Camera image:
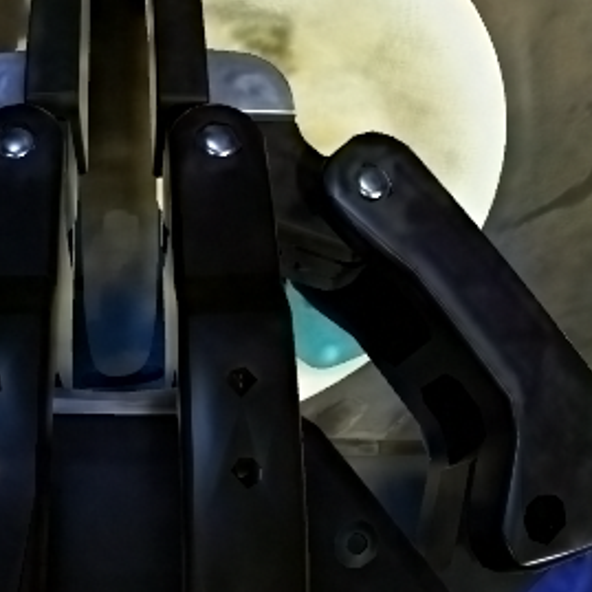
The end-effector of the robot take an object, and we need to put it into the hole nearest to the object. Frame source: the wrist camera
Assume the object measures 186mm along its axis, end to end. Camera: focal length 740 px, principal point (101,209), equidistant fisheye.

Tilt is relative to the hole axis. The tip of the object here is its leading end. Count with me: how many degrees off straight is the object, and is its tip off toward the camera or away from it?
4.8 degrees, toward the camera.

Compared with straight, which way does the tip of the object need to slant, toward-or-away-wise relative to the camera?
Away from the camera

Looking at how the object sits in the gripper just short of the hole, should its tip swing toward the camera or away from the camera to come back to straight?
Its tip should swing 4.8° away from the camera.
